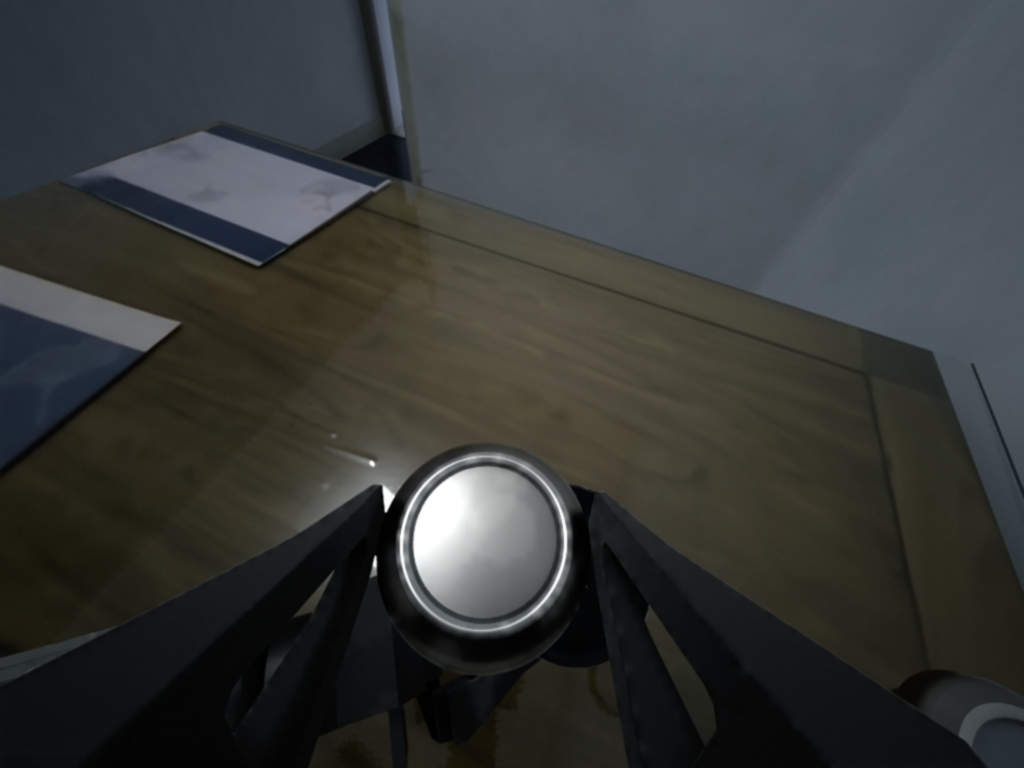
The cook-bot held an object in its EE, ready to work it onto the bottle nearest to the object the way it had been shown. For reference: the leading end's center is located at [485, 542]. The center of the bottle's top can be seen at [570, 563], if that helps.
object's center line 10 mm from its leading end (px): [485, 535]
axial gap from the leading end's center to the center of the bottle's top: 20.1 mm
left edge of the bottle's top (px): [487, 562]
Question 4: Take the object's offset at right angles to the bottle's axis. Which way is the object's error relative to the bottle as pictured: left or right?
Left
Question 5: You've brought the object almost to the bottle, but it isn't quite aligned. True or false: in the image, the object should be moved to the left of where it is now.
False
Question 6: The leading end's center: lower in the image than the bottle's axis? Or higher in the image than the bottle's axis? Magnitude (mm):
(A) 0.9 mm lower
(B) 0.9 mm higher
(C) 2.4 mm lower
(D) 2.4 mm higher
D
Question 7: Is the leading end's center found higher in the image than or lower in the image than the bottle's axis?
higher
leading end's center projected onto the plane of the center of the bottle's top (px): [485, 554]
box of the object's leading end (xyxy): [379, 449, 587, 674]
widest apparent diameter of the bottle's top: 188 px
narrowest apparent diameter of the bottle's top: 159 px
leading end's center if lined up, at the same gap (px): [583, 552]
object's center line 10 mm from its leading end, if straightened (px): [486, 535]
